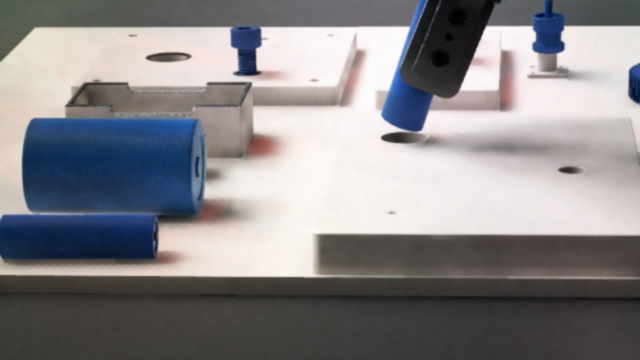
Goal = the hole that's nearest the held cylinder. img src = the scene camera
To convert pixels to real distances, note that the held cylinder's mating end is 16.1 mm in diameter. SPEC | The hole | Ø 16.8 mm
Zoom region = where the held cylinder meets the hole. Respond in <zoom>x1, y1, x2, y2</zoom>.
<zoom>350, 80, 450, 180</zoom>
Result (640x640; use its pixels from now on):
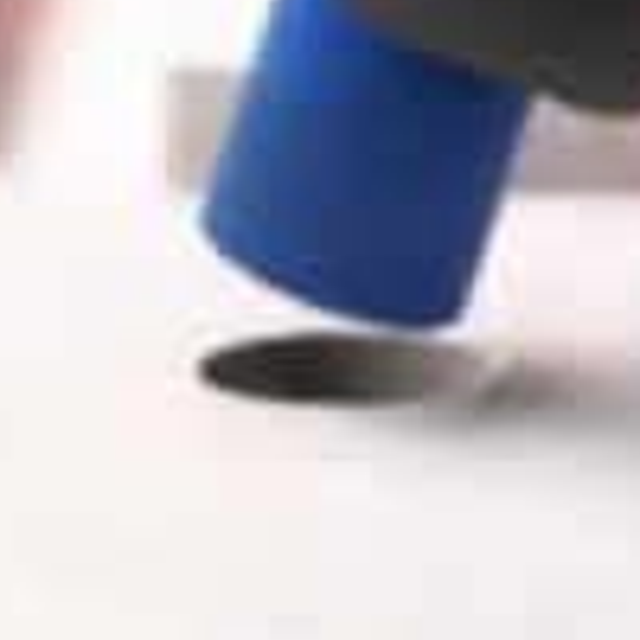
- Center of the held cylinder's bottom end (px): (327, 277)
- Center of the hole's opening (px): (351, 366)
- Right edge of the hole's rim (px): (502, 365)
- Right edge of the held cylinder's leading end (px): (464, 320)
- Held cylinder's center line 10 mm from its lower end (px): (383, 114)
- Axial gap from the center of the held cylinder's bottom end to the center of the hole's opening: 6.0 mm
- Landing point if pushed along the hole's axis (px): (328, 381)
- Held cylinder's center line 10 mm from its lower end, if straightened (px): (325, 103)
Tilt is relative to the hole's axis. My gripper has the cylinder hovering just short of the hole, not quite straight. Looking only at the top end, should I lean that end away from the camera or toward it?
Away from the camera.
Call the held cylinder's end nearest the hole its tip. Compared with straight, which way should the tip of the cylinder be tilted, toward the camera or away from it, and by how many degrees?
Toward the camera, 3°
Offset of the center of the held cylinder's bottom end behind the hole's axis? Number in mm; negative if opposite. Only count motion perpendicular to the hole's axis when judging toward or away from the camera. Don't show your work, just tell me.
-3.3
